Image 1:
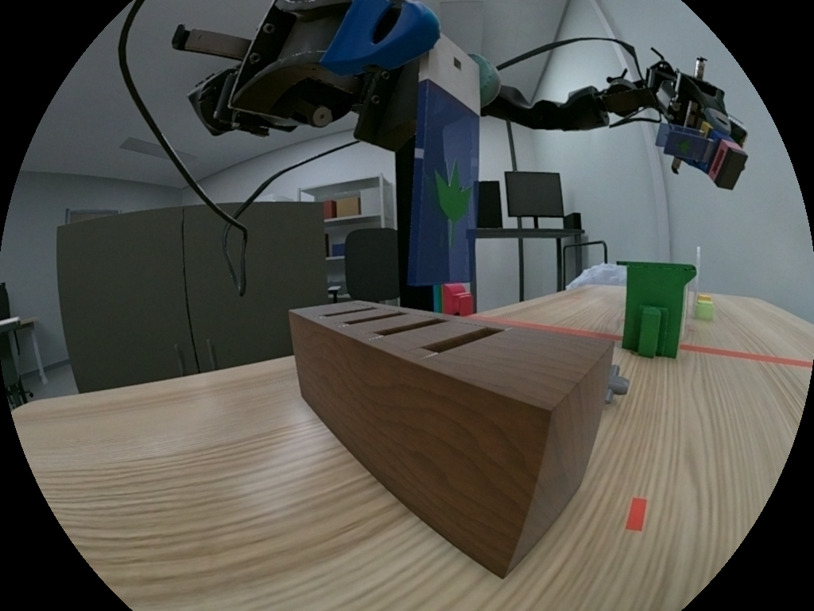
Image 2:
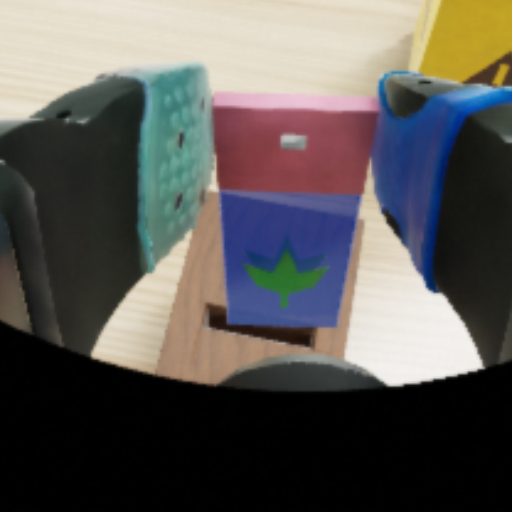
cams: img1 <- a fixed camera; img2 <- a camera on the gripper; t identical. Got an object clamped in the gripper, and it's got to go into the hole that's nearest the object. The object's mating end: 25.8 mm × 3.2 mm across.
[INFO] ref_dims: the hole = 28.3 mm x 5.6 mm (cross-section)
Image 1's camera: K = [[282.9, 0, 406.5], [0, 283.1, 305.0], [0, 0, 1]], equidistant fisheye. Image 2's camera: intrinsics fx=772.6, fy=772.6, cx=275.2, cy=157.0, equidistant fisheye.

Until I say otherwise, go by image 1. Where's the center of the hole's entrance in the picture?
(467, 338)

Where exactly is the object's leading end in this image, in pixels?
(443, 283)

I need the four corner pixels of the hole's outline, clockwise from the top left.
(421, 347), (488, 327), (504, 330), (438, 352)

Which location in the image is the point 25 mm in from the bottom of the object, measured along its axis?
(449, 191)

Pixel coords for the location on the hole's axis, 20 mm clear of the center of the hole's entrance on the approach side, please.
(465, 267)

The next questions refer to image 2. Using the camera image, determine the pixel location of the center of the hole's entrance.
(258, 326)

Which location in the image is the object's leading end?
(282, 320)

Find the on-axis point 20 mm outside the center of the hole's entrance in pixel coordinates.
(262, 297)

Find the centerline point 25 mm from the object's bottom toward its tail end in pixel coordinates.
(285, 267)

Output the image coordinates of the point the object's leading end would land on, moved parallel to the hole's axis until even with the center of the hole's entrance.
(278, 342)

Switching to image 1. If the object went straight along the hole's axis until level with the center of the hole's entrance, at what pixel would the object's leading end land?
(445, 340)

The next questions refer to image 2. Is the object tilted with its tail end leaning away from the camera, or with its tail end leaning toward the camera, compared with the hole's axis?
Away

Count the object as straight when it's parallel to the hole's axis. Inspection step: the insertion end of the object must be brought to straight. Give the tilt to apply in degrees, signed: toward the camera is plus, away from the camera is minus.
-6°

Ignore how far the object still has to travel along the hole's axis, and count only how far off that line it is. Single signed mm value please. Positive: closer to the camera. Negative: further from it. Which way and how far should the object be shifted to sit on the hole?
-3.4

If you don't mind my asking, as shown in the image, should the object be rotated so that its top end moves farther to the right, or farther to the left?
Its top end should move 3° farther to the right.

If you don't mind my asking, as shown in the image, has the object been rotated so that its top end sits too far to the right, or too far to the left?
Its top end sits 3° too far to the left.

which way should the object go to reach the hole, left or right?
left

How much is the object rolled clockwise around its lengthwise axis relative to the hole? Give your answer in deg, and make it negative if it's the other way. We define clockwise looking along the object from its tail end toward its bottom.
-9

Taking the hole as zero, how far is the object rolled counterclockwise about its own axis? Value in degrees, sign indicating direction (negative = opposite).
9
